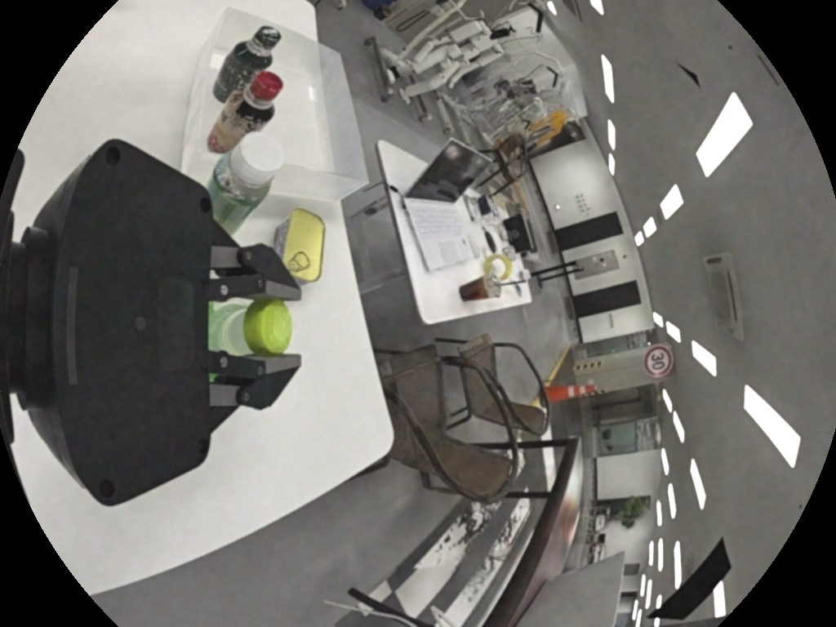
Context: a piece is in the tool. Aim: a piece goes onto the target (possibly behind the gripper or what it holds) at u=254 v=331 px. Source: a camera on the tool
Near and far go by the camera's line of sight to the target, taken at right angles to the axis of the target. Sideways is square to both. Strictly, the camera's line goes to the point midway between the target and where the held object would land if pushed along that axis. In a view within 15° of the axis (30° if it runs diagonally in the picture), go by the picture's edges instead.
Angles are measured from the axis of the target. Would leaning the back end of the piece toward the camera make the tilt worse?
No
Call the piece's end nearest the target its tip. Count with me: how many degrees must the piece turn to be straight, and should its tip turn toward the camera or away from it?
23.0 degrees, away from the camera.
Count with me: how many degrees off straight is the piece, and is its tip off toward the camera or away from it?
23.0 degrees, toward the camera.
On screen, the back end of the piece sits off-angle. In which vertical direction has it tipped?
Down
